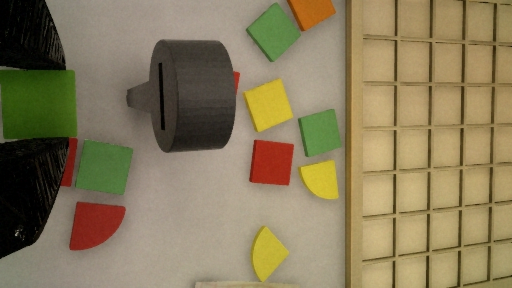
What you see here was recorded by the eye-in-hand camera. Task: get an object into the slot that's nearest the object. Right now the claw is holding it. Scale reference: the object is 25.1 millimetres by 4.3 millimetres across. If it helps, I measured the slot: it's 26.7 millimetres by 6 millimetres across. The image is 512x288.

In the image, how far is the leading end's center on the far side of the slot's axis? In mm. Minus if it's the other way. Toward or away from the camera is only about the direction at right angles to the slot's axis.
2
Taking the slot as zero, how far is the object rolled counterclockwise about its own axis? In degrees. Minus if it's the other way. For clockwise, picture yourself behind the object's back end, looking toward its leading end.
-1
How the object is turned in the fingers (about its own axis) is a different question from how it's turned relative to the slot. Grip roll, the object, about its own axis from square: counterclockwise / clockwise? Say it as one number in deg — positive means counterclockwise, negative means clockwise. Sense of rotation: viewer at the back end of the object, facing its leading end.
-1
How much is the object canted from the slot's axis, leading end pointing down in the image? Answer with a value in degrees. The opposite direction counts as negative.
1
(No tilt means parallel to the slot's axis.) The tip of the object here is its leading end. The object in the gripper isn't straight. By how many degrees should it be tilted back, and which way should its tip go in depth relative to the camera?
7°, tip away from the camera
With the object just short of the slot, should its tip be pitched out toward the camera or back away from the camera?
Back away from the camera
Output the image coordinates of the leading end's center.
(76, 103)
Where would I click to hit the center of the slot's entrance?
(161, 96)
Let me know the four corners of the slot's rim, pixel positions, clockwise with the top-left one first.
(158, 63), (162, 62), (165, 130), (161, 129)
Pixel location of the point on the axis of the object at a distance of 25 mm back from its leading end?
(3, 104)
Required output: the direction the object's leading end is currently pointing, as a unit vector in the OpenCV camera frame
[0.95, -0.04, 0.29]
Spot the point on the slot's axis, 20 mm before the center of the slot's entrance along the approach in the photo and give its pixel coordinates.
(110, 98)
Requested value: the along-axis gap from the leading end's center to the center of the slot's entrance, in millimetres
32 mm
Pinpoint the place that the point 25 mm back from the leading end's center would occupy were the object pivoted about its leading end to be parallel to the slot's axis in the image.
(2, 105)
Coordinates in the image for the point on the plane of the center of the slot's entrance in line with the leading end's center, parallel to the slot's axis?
(160, 101)
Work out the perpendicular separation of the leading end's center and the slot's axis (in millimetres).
2 mm
